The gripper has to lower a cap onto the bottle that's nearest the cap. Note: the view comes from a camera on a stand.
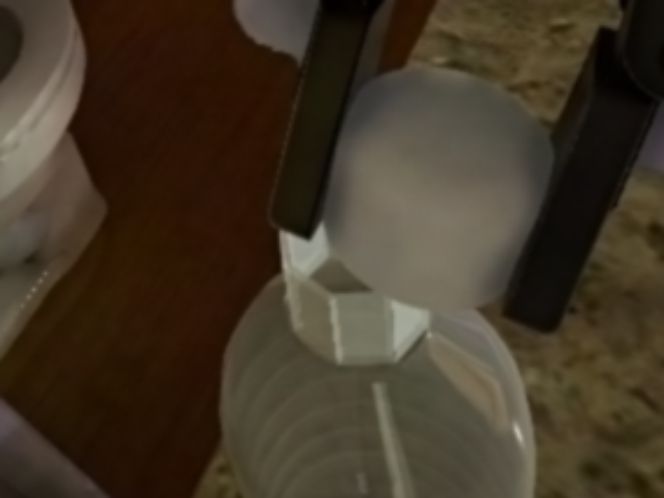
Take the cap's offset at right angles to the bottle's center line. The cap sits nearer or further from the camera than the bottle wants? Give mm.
Nearer, 0.9 mm.
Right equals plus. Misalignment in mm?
10.3 mm
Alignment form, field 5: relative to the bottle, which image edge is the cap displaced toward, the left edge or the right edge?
Right edge
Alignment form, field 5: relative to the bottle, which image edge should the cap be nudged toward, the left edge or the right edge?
Left edge
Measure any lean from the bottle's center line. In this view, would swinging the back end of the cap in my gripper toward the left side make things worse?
No
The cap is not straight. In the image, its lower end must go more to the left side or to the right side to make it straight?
right
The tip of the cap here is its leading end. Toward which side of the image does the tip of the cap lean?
Left
